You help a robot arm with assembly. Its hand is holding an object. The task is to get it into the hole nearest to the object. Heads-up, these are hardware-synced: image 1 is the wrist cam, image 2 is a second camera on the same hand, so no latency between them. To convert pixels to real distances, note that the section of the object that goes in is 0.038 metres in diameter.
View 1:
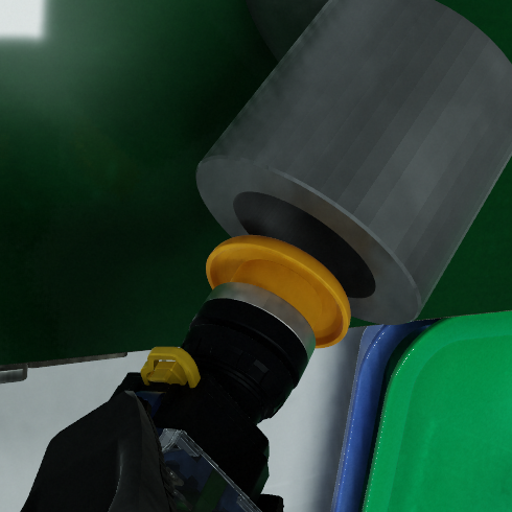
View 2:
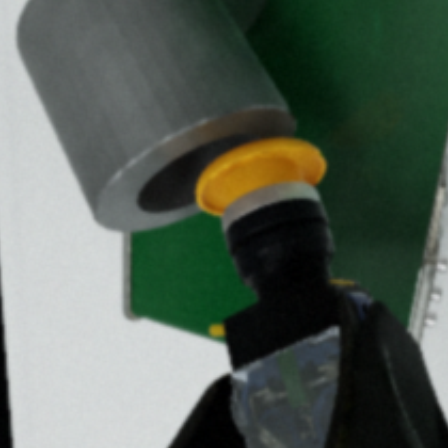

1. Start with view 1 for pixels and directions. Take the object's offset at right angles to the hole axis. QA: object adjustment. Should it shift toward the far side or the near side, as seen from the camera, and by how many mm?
Near side, 15 mm
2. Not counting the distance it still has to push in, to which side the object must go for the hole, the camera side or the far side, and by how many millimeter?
To the camera side, 15 mm.
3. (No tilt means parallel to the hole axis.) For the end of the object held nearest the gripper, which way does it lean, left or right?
right
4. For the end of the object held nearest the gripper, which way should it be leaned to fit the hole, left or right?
left
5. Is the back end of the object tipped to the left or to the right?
right
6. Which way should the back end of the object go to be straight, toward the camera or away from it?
Away from the camera, by 15°.
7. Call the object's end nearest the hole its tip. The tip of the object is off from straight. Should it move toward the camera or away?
toward
